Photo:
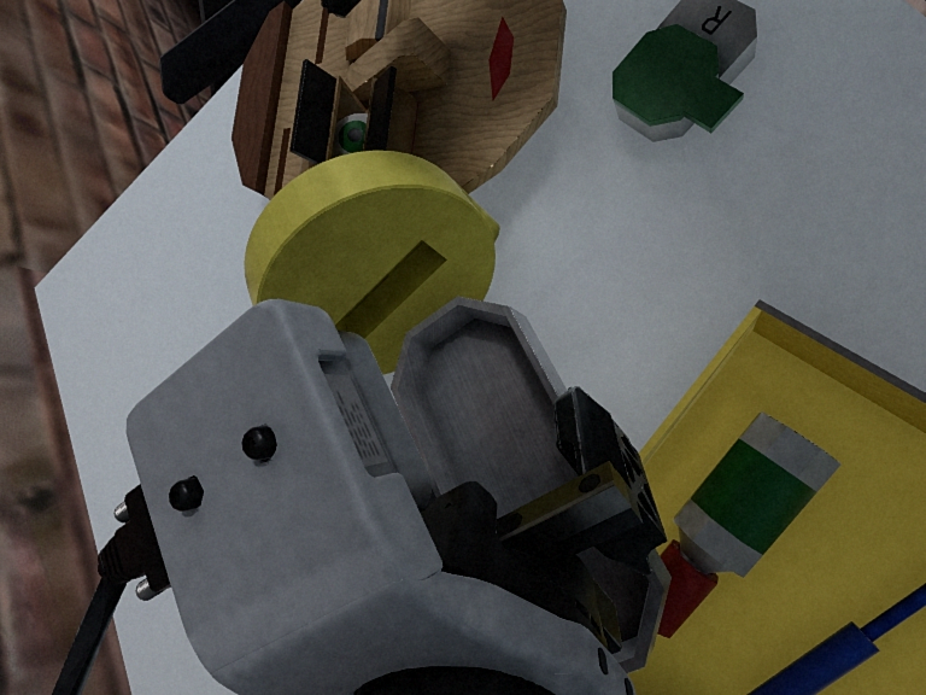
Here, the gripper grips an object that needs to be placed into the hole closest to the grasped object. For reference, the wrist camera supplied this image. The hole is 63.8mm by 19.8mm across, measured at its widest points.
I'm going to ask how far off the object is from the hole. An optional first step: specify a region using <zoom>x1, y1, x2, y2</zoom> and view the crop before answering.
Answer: <zoom>190, 60, 650, 520</zoom>
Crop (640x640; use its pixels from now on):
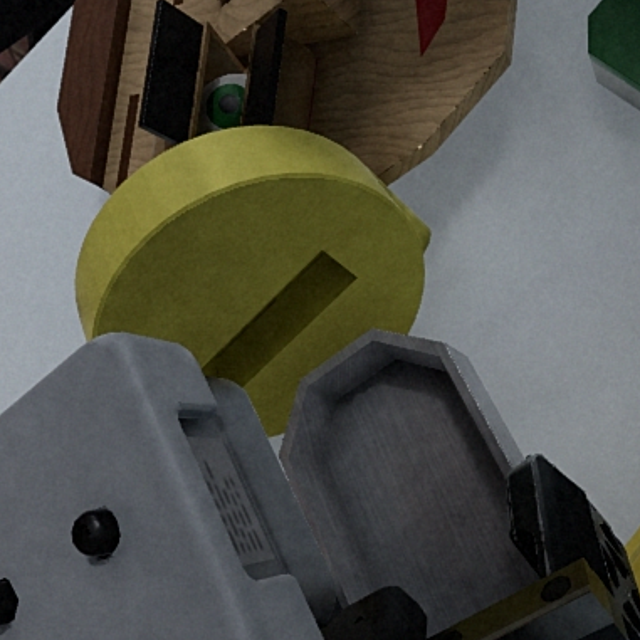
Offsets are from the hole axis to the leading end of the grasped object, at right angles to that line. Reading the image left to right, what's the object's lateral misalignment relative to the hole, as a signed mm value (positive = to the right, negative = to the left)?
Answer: +17 mm
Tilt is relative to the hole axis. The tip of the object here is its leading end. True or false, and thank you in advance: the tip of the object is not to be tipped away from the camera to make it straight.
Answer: False
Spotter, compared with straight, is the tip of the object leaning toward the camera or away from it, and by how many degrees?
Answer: Toward the camera, 13°
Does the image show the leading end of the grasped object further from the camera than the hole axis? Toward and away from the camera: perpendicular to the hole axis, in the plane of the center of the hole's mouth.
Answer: No
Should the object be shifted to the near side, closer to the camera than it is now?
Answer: No
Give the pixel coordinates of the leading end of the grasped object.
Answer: (349, 360)
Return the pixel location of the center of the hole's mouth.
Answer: (273, 329)
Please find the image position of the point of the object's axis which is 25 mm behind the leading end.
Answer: (382, 429)
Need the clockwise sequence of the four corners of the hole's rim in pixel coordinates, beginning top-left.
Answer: (188, 381), (322, 249), (357, 277), (229, 399)
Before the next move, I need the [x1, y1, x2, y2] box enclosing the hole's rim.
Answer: [188, 249, 357, 399]
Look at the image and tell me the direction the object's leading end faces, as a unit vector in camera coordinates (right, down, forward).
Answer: [-0.40, -0.83, 0.38]
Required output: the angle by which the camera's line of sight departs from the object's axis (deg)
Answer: 64
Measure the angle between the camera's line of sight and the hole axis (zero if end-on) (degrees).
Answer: 46
